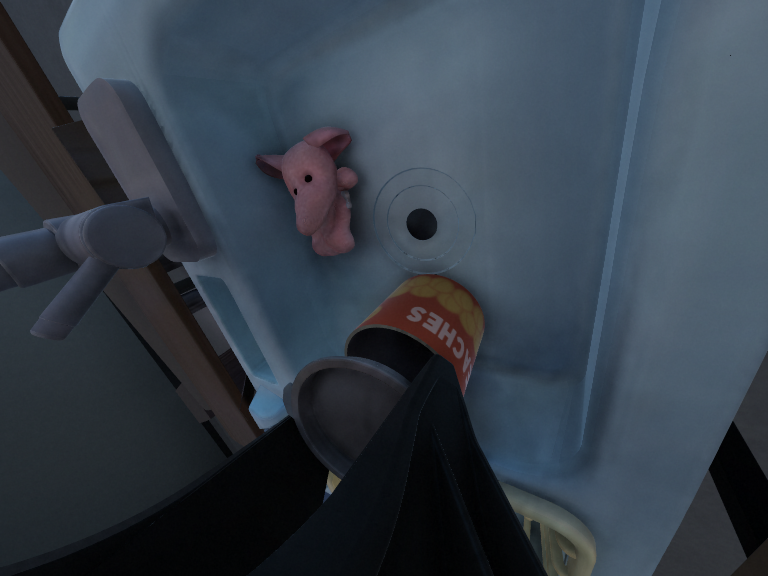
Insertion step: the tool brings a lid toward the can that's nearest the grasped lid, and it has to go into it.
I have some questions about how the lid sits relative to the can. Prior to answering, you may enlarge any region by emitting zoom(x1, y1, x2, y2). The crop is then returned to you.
zoom(260, 280, 520, 540)
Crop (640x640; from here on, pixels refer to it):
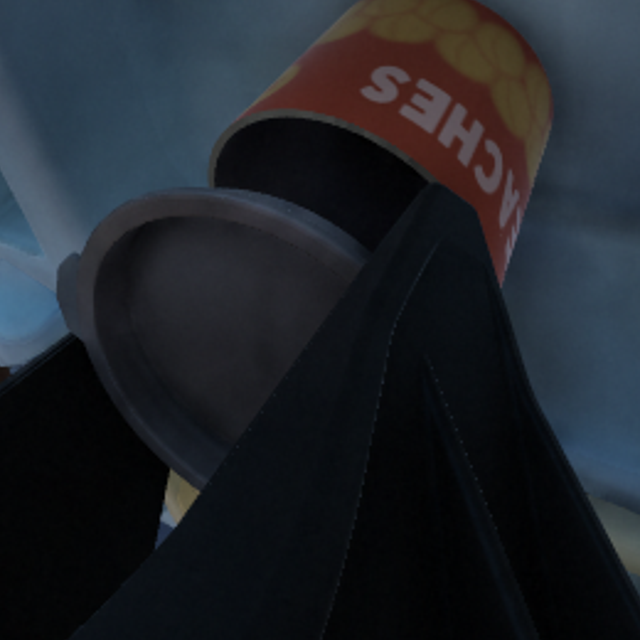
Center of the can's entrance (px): (337, 240)
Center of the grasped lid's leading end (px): (269, 340)
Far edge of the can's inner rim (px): (296, 306)
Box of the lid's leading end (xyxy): [126, 187, 443, 479]
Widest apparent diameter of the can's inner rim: 310 px
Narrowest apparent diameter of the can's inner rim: 180 px
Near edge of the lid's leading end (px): (339, 225)
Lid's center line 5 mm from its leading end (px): (255, 363)
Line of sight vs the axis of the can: 55°
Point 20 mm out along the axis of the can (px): (286, 322)
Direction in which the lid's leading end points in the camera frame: [0.40, -0.32, 0.86]
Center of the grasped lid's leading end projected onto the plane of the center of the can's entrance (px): (338, 229)
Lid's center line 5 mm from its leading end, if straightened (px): (253, 366)
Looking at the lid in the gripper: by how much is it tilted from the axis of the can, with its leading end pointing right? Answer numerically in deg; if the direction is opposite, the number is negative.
-1
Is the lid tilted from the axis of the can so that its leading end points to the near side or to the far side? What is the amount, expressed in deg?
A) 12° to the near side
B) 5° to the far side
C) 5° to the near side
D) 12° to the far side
D
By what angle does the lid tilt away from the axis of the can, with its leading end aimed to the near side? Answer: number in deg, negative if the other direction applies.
-12
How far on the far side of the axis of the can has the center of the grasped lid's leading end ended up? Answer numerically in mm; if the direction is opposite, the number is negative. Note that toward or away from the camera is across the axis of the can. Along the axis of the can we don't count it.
-3.0
